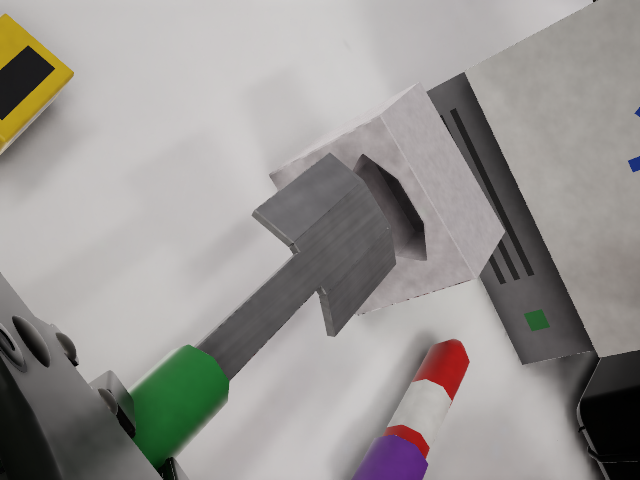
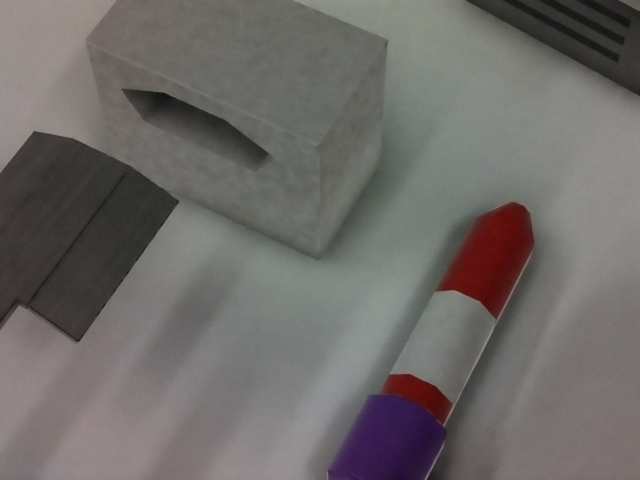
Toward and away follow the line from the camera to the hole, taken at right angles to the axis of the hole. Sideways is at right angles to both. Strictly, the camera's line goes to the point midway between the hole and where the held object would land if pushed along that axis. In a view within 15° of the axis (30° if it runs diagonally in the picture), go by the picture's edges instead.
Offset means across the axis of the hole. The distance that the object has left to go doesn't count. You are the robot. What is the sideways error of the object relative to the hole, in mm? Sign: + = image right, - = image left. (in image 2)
-10.7 mm
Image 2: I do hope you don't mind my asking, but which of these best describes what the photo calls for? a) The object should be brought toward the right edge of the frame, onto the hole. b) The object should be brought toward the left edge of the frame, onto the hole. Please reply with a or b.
a
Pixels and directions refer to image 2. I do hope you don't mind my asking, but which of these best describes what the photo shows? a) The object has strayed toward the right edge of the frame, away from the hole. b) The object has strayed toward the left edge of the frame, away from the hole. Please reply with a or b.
b
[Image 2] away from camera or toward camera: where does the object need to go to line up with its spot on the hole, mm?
away from camera, 1.4 mm
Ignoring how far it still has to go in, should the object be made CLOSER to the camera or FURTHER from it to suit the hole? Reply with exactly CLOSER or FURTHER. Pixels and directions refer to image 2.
FURTHER
